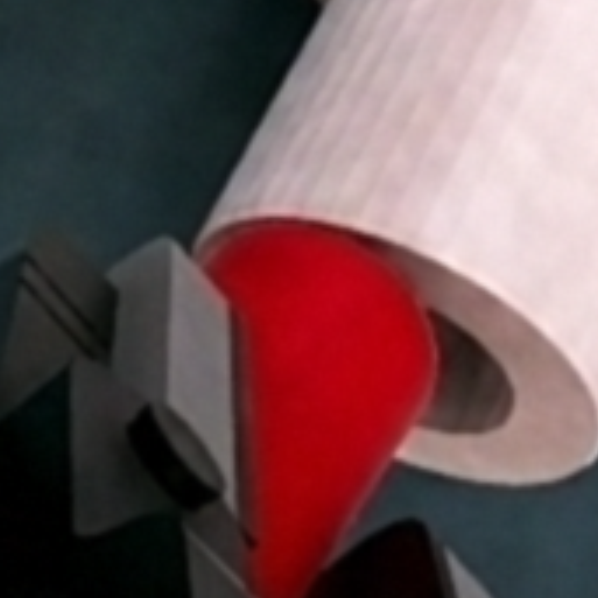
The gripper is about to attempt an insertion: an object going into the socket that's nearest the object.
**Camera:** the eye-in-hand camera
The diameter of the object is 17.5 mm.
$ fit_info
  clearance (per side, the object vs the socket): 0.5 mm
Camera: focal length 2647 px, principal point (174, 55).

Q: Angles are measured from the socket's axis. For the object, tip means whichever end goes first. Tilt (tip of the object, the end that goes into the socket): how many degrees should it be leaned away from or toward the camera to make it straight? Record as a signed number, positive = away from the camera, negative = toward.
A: -20°

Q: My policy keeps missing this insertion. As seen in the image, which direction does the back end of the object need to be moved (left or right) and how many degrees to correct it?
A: Right, 6 degrees

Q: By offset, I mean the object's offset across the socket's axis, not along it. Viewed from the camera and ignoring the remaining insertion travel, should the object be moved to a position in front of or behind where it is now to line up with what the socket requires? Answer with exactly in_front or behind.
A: behind

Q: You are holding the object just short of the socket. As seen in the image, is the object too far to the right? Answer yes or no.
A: No
